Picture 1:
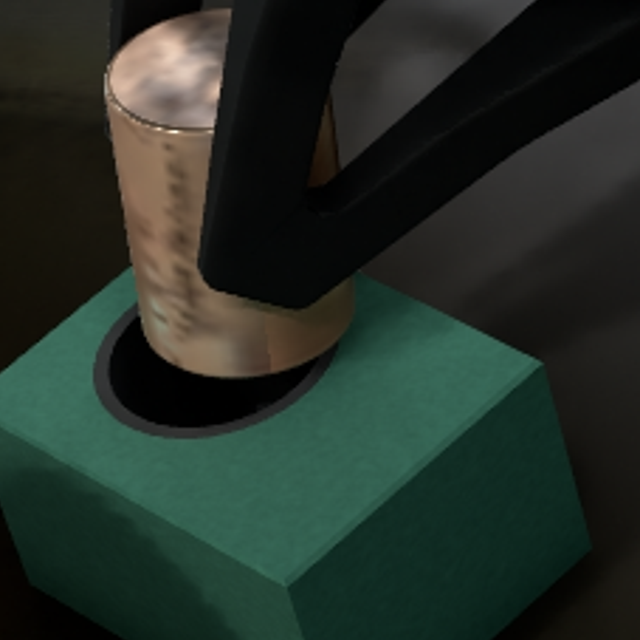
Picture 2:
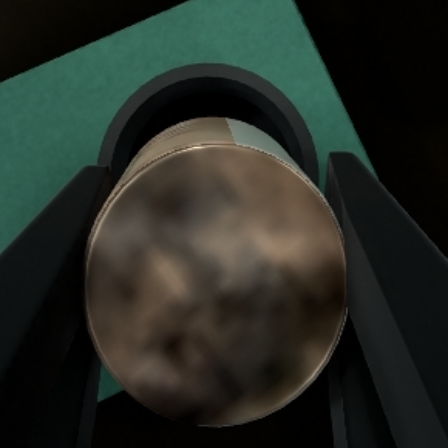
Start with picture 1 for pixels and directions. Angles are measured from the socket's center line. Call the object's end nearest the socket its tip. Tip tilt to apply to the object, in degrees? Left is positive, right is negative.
-7.6°
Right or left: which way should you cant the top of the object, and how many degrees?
Left, 7.6 degrees
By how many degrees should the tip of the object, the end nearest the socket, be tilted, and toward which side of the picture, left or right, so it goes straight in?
7.6° to the right
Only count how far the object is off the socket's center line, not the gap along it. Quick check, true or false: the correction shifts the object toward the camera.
True
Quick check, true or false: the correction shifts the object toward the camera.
True
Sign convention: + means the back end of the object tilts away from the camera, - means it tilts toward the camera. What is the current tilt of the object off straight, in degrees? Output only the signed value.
+2.7
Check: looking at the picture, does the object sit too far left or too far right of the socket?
Too far right
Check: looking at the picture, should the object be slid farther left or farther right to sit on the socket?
Farther left
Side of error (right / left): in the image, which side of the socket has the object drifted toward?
Right
